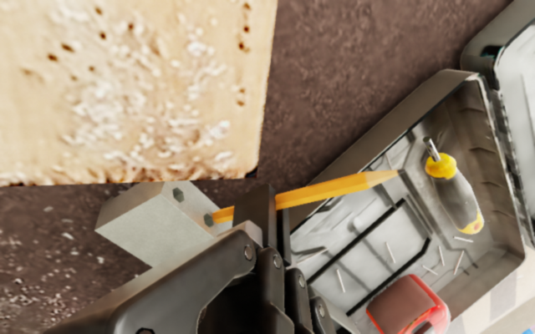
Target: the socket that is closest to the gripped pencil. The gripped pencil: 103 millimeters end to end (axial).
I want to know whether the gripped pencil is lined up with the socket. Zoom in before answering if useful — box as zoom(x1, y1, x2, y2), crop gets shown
zoom(160, 170, 260, 270)
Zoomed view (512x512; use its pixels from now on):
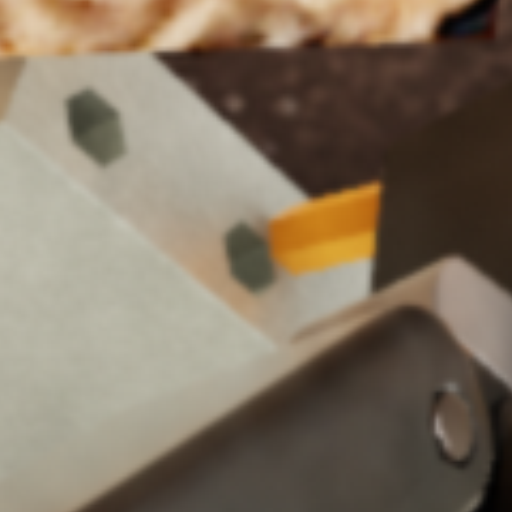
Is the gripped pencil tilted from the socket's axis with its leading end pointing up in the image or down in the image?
up
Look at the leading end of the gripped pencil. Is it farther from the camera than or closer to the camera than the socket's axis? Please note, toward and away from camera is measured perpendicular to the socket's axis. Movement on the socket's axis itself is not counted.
farther
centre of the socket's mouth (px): (249, 259)
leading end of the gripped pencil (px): (292, 240)
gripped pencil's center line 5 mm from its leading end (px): (324, 232)
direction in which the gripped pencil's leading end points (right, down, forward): [-0.81, 0.27, 0.52]
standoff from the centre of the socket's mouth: 2 mm
